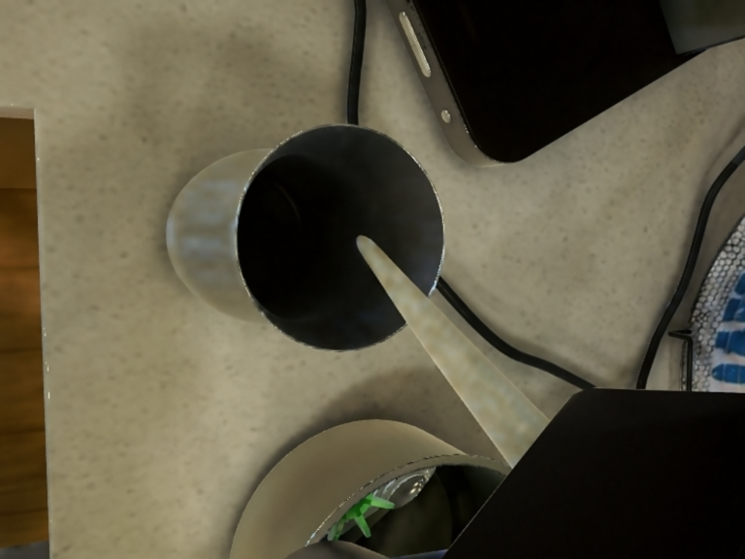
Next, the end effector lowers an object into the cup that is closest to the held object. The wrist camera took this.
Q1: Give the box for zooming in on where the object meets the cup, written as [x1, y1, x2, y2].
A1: [190, 10, 550, 370]
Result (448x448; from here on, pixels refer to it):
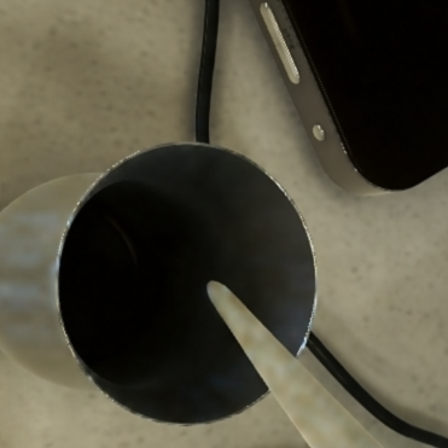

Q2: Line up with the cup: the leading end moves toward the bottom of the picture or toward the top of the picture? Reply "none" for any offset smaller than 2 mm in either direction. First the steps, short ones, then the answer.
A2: Leading end at (211, 285), cup at (195, 285)
Gap along the axis ≈ 12.2 mm
Pushed straight in, it lands at (194, 284)
Its miss has a component of 0.4 px toward the top of the picture
Scale that way ≈ 3.49 px/mm
Offset = 0.4 / 3.49 = 0.1 mm
Answer: none

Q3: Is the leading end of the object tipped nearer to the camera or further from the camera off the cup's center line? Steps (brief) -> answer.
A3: Leading end at (211, 285)
50 mm back along its center line: (237, 316)
If it were straight, that would be at (301, 287)
The difference has a component of 57.3 px nearer to the camera
At about 4.02 px/mm, that's 57.3 / 4.02 = 14.3 mm
Its back end leans asin(14.3 / 50) = 17° that way, so its leading end points further from the camera
Answer: further

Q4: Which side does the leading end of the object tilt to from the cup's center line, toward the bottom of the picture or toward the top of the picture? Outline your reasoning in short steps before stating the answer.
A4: Leading end at (211, 285)
50 mm back along its center line: (237, 316)
If it were straight, that would be at (301, 287)
The difference has a component of 30.1 px toward the bottom of the picture
At about 4.53 px/mm, that's 30.1 / 4.53 = 6.6 mm
Its back end leans asin(6.6 / 50) = 8° that way, so its leading end points toward the top of the picture
Answer: up

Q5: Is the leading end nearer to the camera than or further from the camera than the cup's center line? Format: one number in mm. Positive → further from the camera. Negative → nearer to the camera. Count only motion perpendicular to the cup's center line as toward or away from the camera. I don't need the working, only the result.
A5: -0.2

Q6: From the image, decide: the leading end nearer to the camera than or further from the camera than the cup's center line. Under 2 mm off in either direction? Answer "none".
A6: none
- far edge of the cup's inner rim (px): (315, 288)
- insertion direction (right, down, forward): [-0.42, -0.06, 0.91]
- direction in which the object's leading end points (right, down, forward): [-0.13, -0.19, 0.97]
